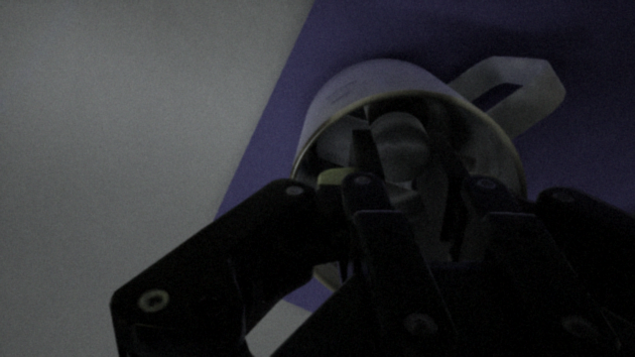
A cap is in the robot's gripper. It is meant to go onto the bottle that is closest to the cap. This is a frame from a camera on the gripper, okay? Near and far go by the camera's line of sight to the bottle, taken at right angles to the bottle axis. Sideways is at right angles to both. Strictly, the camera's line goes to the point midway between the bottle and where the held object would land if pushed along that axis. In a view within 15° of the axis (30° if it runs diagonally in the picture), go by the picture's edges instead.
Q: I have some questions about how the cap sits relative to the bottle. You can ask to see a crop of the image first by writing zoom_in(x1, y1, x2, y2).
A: zoom_in(330, 70, 460, 200)
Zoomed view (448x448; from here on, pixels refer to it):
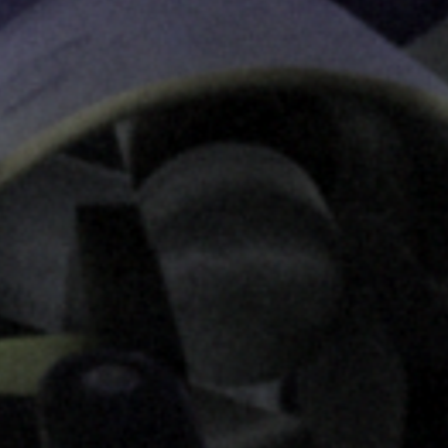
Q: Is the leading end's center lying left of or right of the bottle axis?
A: left
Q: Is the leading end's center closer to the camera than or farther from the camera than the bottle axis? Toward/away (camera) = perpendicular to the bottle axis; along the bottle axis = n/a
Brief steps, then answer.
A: Leading end at (223, 239), bottle at (246, 176)
Gap along the axis ≈ 8.3 mm
Pushed straight on, it lands at (214, 219)
Its miss has a component of 24.1 px farther from the camera
Scale that way ≈ 9.0 px/mm
Offset = 24.1 / 9.0 = 2.7 mm
Answer: farther
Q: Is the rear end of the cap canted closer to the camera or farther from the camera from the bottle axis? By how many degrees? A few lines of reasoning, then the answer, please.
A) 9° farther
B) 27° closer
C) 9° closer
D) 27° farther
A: Leading end at (223, 239)
10 mm back along its center line: (238, 280)
If it were straight, that would be at (234, 266)
The difference has a component of 14.8 px farther from the camera
At about 9.75 px/mm, that's 14.8 / 9.75 = 1.5 mm
Its rear end leans asin(1.5 / 10) = 9° that way, so its leading end points closer to the camera
Answer: A
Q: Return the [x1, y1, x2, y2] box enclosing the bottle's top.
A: [171, 101, 322, 248]
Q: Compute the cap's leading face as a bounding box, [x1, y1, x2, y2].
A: [119, 141, 327, 331]
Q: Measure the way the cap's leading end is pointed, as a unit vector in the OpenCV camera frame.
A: [-0.01, -0.47, 0.88]
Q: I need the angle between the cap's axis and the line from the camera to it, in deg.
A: 25°
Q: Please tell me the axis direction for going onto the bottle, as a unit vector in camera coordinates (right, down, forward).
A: [0.04, -0.34, 0.94]
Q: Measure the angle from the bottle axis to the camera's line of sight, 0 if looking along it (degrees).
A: 15°
